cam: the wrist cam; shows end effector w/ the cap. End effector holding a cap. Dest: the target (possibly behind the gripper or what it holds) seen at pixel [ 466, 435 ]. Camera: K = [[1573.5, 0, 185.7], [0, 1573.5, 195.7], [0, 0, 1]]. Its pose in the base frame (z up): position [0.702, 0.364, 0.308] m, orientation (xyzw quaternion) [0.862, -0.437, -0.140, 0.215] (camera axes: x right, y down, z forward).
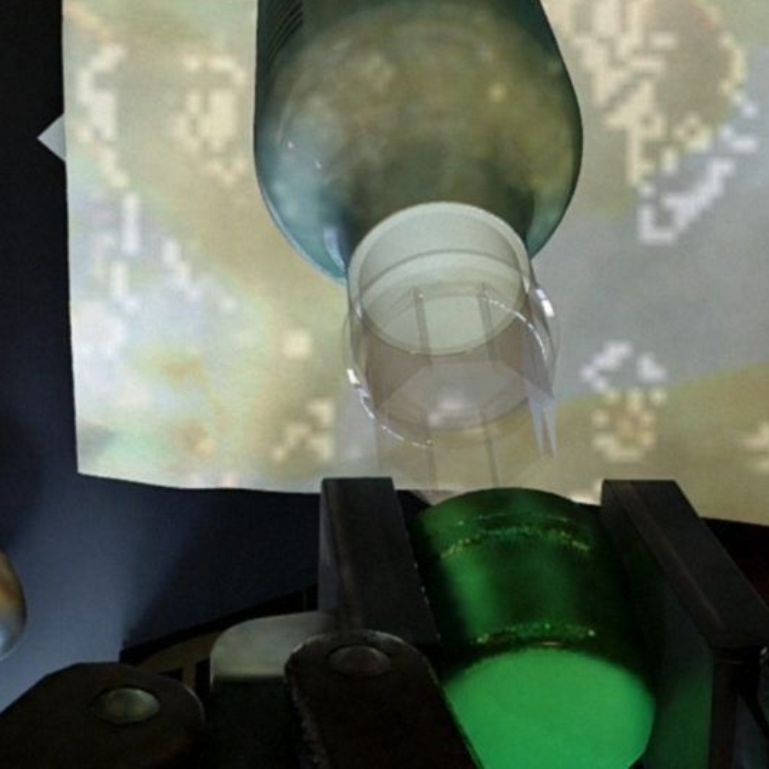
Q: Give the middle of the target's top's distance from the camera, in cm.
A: 17.7 cm
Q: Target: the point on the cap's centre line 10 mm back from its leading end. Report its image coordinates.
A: (513, 649)
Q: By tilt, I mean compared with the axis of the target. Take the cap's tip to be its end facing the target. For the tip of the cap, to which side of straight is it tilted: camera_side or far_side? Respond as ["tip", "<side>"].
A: ["tip", "camera_side"]
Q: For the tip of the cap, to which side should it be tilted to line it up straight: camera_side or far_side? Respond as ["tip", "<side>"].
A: ["tip", "far_side"]
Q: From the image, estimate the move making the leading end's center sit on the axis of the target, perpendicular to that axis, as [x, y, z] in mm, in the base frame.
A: [4.7, 6.0, 0.0]
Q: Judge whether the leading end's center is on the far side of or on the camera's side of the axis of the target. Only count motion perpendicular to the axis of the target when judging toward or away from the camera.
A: far side
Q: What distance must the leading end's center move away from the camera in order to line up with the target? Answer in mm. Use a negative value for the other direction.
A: -7.6
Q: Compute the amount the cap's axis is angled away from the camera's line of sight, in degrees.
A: 47
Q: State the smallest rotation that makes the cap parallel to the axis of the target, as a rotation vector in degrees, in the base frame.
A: [-5, 0, 0]
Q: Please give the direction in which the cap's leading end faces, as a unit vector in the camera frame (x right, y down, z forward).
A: [-0.02, -0.54, 0.84]
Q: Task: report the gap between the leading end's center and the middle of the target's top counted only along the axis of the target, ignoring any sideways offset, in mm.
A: 13.7
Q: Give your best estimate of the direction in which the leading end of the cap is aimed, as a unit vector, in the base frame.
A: [0.00, 0.09, -1.00]
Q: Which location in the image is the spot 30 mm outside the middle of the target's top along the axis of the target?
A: (499, 637)
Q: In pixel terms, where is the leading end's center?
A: (494, 574)
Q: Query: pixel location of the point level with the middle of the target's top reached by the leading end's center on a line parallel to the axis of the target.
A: (480, 488)
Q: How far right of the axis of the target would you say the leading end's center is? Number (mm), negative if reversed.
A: 0.5
